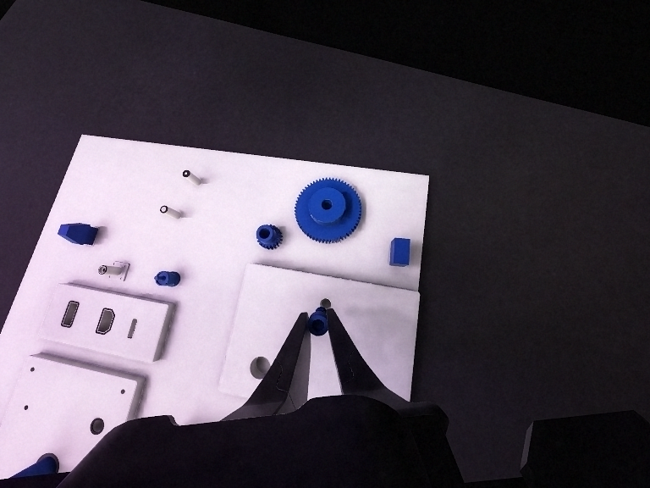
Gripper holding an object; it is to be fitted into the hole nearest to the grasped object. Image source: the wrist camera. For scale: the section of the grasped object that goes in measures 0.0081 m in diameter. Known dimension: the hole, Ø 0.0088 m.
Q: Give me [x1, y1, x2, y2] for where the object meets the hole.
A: [280, 250, 380, 350]
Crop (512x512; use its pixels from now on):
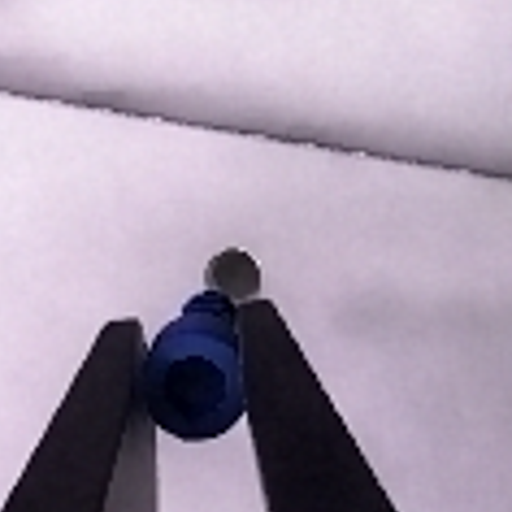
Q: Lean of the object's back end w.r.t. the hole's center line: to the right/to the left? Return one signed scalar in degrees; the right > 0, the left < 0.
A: 2
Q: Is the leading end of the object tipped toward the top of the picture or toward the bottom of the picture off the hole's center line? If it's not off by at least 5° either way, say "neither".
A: Up
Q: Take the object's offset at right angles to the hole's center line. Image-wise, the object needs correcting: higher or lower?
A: Higher
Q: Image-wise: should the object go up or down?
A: Up
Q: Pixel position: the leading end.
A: [210, 319]
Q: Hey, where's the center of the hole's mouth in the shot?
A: [232, 276]
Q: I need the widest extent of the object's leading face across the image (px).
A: 60
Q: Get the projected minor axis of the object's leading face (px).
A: 58
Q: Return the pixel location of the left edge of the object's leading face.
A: [180, 319]
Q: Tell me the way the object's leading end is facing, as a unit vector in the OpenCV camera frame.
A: [0.04, 0.02, 1.00]
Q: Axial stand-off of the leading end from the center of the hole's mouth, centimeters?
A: Can't tell exactly when looking along the axis: roughly 2.60 to 4.70 cm. A look from the side would settle it.
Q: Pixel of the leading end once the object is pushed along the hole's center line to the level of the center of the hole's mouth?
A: [227, 302]
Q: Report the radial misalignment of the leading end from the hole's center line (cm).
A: 0.41
